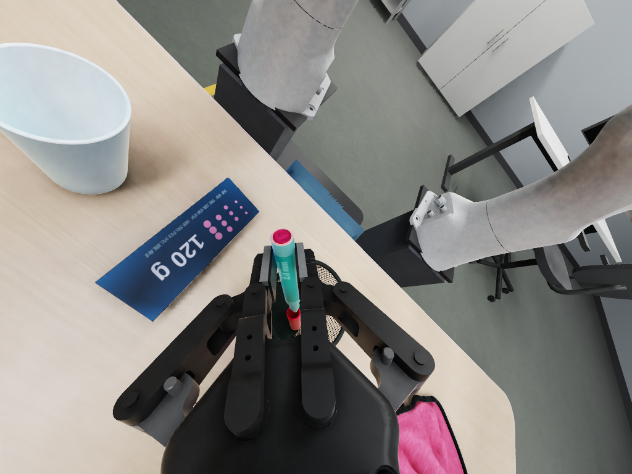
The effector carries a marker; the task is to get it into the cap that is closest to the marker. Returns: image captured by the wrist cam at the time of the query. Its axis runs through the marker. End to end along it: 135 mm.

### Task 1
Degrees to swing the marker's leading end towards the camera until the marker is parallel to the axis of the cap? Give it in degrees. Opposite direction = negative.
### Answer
0
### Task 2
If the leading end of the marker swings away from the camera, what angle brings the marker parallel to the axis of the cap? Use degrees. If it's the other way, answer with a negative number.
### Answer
0
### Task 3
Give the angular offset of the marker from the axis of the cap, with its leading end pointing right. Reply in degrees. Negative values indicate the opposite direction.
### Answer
1
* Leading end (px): (295, 311)
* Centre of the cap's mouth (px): (293, 312)
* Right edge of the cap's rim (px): (299, 311)
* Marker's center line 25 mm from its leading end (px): (293, 302)
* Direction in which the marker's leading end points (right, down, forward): [0.00, 0.64, 0.77]
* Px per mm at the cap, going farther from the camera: 0.8
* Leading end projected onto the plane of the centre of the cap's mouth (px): (295, 313)
